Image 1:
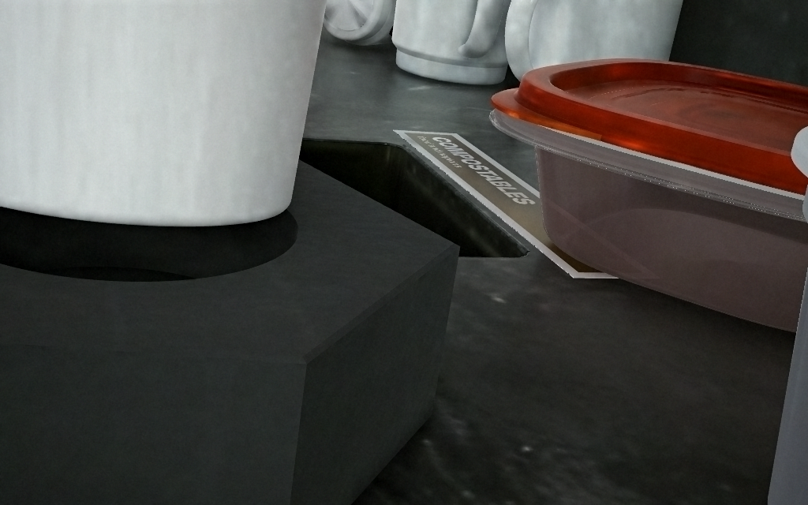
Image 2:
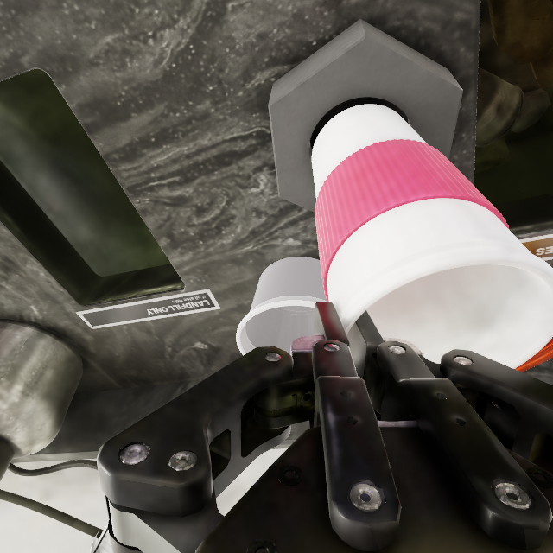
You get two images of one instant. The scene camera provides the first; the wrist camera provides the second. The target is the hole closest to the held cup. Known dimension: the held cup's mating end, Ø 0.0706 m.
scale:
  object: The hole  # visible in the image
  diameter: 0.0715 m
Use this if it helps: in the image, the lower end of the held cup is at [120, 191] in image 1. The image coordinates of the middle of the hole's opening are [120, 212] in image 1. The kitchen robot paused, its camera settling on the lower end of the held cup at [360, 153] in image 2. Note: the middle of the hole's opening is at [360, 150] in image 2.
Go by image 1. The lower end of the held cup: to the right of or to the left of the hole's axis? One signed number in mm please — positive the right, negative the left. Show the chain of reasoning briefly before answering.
Leading end at [120, 191], hole at [120, 212]
Gap along the axis ≈ 4.6 mm
Pushed straight in, it lands at [119, 213]
Its miss has a component of 1.3 px to the left
Scale that way ≈ 5.17 px/mm
Offset = 1.3 / 5.17 = 0.3 mm
Answer: -0.3
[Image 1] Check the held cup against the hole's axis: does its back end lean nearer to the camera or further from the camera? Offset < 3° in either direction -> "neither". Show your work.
If it were straight, the held cup would be seen about 72° from end-on
It's seen about 80° from end-on
Its back end leans 80 - 72 = 8° further from the camera, so its leading end points nearer to the camera
Answer: Further
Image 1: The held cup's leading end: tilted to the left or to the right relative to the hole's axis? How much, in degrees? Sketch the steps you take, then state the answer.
Leading end at [120, 191]
30 mm back along its center line: [132, 38]
If it were straight, that would be at [128, 40]
The difference has a component of 3.9 px to the right
At about 5.43 px/mm, that's 3.9 / 5.43 = 0.7 mm
Its back end leans asin(0.7 / 30) = 1° that way, so its leading end points to the left
Answer: 1° left
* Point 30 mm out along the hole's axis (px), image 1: [128, 64]
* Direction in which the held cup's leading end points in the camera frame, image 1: [-0.13, 0.97, 0.20]
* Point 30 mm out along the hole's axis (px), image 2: [364, 172]
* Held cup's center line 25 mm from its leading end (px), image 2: [368, 171]
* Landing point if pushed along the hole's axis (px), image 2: [359, 149]
